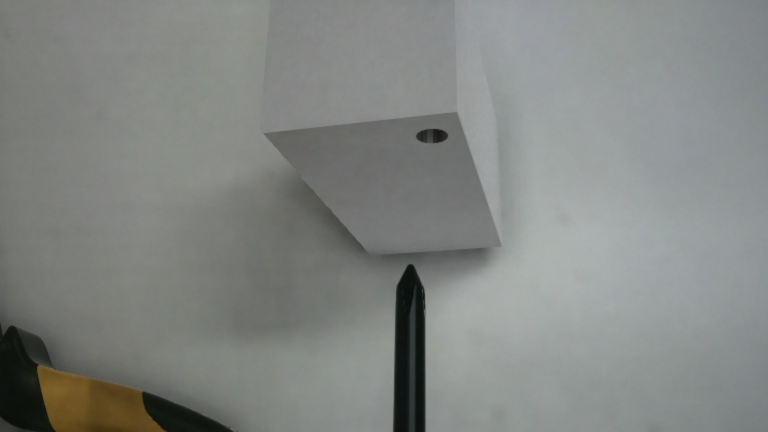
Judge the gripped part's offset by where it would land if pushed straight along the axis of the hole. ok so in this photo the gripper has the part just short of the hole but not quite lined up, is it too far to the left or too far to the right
too far to the left
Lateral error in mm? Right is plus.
-3.6 mm
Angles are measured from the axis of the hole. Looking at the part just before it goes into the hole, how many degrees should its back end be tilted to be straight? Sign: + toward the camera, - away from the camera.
-4.6°
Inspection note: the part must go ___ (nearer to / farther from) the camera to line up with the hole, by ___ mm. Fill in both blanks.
Farther from, 2.2 mm
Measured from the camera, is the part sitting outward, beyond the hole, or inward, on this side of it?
Inward
